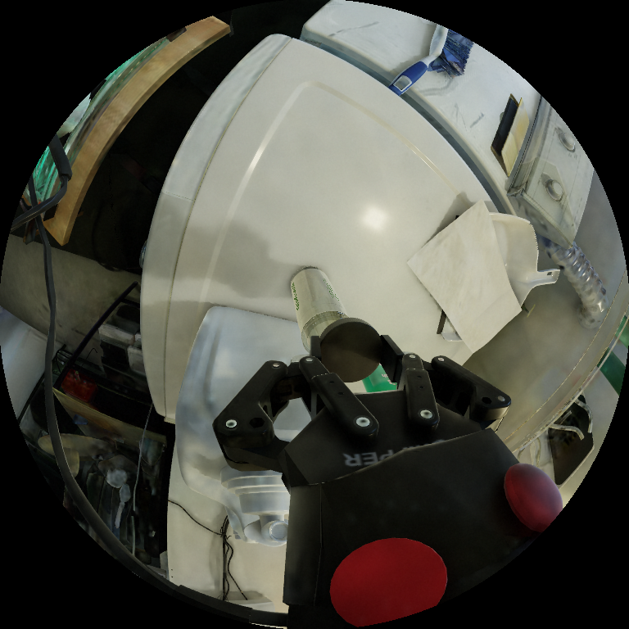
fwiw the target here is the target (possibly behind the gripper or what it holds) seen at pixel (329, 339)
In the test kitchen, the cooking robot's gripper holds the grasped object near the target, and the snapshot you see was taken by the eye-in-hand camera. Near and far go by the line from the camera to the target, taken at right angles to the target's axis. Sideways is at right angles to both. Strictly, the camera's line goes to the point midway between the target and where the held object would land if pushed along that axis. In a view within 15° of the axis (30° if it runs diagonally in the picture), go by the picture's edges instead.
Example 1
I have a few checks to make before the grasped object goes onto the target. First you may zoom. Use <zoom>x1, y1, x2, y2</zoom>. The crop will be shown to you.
<zoom>280, 260, 430, 410</zoom>
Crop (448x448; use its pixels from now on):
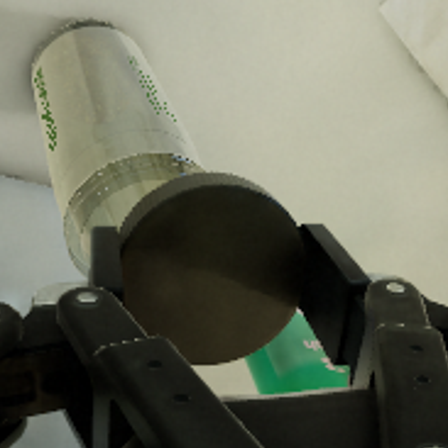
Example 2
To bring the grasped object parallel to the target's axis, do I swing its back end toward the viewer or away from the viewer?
Away
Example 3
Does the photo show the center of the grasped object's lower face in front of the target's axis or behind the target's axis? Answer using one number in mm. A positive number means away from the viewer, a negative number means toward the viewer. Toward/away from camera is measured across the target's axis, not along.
4.8
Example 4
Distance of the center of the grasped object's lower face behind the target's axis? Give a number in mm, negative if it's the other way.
4.8
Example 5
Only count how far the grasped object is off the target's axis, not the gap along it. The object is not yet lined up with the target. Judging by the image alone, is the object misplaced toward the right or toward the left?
Toward the right
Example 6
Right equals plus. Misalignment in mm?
11.6 mm
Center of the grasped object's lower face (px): [204, 262]
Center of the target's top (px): [149, 237]
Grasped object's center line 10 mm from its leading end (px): [212, 277]
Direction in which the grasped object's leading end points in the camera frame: [-0.04, -0.22, 0.97]
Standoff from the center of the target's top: 12.6 mm
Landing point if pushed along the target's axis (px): [191, 233]
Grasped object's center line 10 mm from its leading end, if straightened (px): [216, 288]
